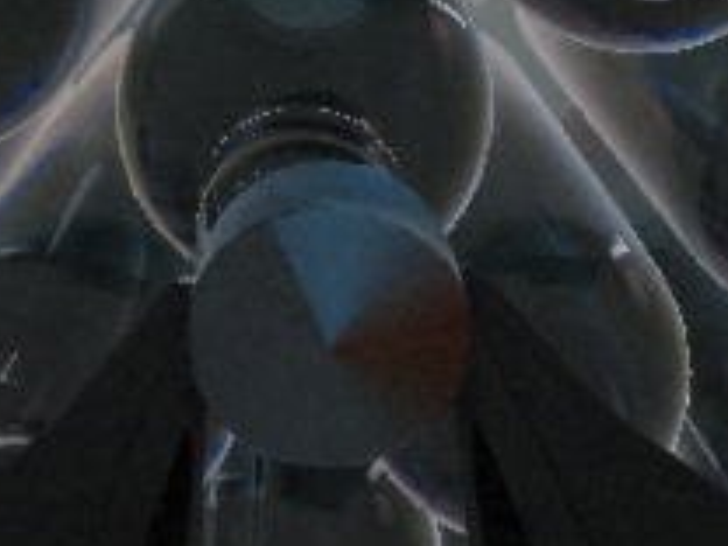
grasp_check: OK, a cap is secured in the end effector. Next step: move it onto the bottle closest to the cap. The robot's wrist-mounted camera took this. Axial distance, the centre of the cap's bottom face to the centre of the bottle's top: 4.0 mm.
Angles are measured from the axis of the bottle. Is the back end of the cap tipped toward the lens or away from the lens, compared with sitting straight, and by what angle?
Toward the lens, 5°
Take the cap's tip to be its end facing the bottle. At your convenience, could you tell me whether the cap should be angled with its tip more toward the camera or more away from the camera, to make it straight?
Toward
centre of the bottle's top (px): [301, 263]
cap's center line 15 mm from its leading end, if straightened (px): [329, 350]
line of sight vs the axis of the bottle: 26°
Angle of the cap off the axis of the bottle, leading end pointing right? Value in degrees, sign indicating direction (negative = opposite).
0
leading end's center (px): [327, 282]
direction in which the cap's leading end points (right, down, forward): [-0.02, -0.14, 0.99]
